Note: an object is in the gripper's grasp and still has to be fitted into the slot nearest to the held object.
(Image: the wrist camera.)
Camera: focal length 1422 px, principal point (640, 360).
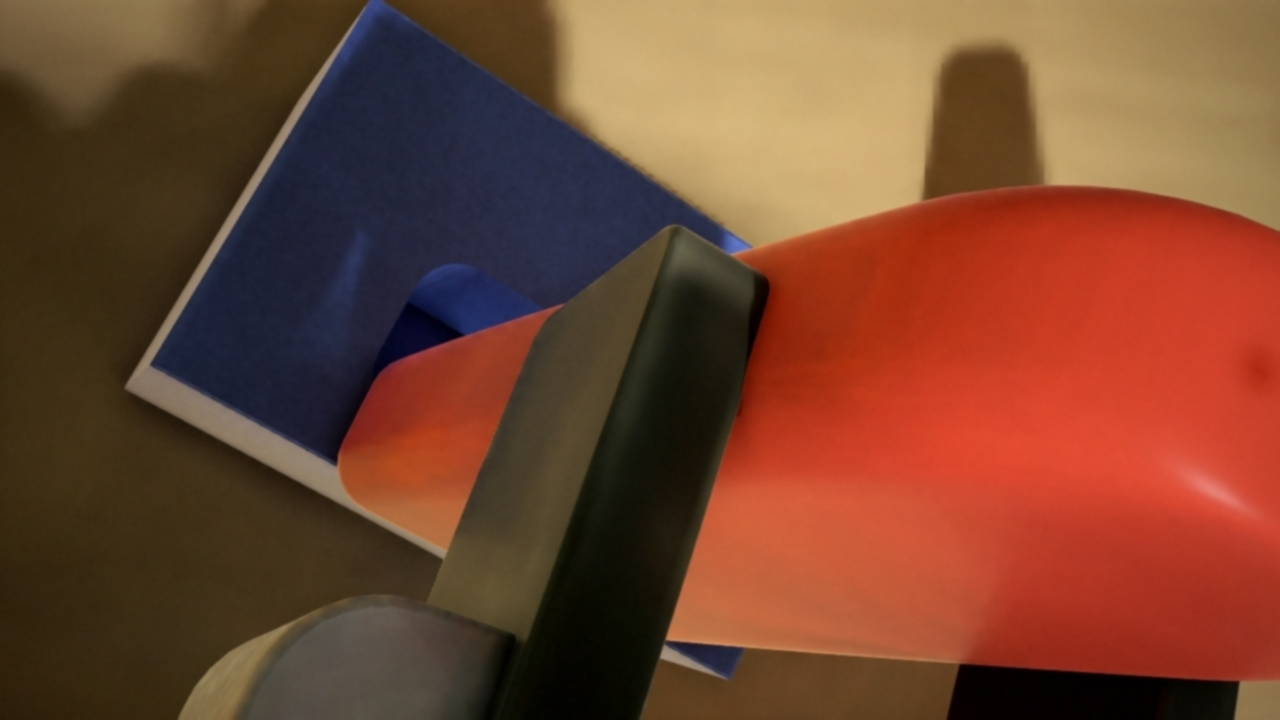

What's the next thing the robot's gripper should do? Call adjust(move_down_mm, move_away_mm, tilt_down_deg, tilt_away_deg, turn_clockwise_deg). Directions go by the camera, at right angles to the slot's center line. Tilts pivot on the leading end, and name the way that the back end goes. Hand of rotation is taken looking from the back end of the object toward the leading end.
adjust(-9.8, 6.0, 3, -3, 1)

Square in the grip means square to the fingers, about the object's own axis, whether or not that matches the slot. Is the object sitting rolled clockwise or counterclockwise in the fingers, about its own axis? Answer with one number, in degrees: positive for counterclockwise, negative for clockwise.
0
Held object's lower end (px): (520, 499)
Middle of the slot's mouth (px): (559, 415)
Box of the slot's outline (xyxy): [375, 263, 725, 561]
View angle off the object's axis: 21°
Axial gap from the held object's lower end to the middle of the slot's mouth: 3.3 mm
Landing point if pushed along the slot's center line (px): (511, 498)
